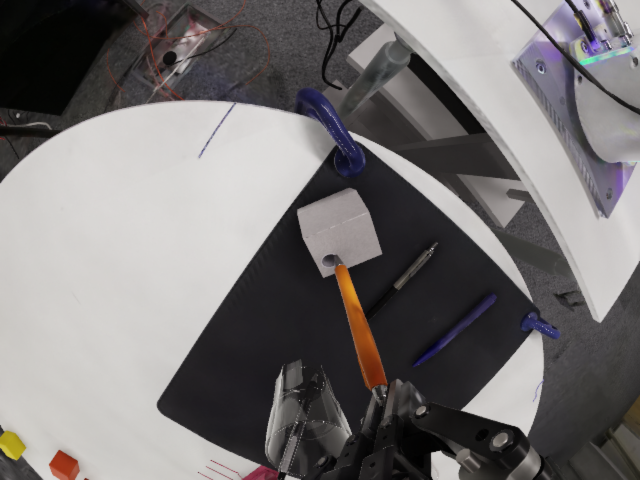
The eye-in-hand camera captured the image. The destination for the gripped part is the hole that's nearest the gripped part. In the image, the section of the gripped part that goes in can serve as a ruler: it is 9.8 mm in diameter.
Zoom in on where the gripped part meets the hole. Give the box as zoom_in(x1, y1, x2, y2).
zoom_in(300, 220, 400, 320)
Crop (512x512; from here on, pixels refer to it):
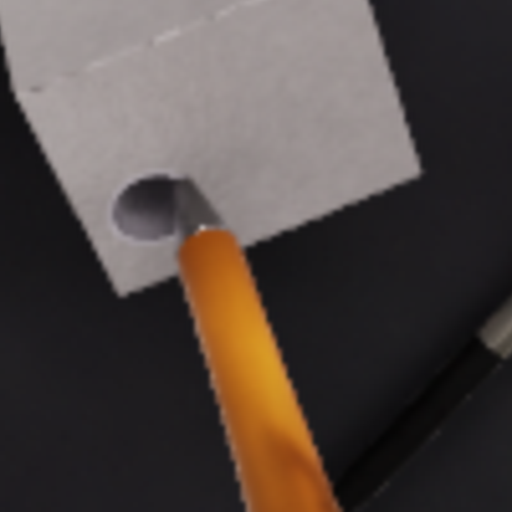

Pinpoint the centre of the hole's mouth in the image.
[153, 208]

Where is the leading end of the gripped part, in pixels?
[184, 181]

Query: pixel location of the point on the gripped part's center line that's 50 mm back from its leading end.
[257, 404]

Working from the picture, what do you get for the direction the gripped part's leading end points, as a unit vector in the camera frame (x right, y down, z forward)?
[-0.16, -0.57, 0.81]

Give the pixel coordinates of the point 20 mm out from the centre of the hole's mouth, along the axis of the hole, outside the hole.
[180, 291]

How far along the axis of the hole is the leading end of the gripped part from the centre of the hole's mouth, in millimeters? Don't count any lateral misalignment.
1 mm

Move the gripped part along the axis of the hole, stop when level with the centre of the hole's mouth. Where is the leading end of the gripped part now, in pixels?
[183, 177]

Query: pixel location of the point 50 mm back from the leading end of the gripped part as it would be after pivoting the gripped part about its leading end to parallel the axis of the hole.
[263, 407]

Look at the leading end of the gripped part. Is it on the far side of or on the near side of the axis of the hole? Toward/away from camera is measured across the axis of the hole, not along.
Near side

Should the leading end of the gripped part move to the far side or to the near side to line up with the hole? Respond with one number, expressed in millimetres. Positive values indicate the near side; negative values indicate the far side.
-4

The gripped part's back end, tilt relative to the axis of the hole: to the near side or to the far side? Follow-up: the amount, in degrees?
Near side, 1°

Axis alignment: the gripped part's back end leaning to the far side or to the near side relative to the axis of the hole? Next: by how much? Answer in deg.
Near side, 1°
